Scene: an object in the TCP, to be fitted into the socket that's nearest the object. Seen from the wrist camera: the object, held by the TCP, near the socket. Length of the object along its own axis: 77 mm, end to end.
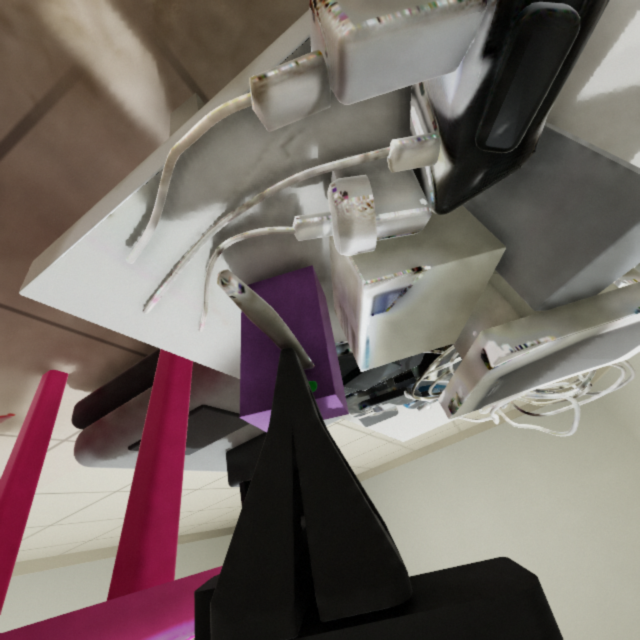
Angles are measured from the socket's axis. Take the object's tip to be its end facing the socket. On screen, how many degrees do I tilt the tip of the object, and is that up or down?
4°, down

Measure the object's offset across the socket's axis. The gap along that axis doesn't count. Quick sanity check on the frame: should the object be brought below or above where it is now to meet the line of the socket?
Below

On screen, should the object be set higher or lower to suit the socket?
lower

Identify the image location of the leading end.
(307, 367)

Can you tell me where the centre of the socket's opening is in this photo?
(305, 387)

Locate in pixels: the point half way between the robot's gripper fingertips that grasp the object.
(289, 351)

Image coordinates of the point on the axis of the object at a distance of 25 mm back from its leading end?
(289, 347)

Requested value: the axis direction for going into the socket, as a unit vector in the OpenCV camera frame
[0.26, 0.53, 0.81]

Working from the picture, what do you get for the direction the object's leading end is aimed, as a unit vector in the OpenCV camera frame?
[0.26, 0.47, 0.85]

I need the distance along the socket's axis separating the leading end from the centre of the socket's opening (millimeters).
0.2

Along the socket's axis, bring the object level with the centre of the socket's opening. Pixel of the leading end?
(307, 367)

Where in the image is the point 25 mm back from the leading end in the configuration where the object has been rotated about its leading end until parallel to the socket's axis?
(289, 344)
